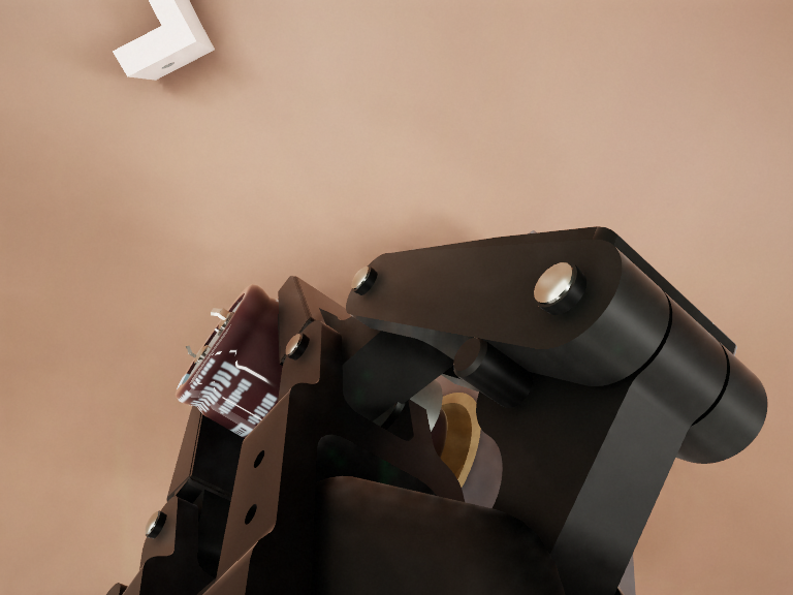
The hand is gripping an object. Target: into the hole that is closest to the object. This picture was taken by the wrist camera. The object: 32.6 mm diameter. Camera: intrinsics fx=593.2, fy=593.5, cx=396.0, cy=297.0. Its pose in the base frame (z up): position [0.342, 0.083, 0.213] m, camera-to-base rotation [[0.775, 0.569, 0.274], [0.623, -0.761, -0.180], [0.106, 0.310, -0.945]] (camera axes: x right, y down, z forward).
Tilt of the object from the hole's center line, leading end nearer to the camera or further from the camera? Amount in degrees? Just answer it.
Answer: 0°
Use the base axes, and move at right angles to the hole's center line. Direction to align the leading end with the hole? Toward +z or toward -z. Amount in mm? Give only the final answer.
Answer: 3.0 mm +z
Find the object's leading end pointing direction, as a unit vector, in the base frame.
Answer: [1.00, 0.02, -0.01]
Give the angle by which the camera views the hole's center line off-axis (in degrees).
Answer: 63
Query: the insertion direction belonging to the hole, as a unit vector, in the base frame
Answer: [1.00, 0.00, 0.00]
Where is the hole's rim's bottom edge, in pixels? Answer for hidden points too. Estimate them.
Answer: (382, 532)
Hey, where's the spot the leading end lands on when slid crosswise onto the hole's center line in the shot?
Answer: (415, 462)
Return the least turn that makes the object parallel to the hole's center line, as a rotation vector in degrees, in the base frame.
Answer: [0, 0, -1]
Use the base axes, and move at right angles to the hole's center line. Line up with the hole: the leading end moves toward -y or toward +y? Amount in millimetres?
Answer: 1.4 mm +y
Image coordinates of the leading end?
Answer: (410, 459)
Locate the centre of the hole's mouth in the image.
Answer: (421, 466)
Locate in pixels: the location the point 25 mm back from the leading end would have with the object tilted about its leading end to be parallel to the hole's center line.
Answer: (335, 411)
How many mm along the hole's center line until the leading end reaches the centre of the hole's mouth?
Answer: 2.3 mm
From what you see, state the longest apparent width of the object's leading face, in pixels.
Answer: 124
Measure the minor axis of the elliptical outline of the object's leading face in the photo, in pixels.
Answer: 53
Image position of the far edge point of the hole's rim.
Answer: (396, 450)
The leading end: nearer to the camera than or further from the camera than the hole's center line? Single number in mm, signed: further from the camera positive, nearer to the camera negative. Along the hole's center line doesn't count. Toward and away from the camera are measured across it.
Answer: 3.3
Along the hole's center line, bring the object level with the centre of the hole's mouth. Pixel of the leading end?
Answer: (416, 463)
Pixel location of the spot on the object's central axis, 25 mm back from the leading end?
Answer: (334, 412)
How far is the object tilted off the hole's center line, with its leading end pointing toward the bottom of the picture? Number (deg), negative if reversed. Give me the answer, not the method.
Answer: -1
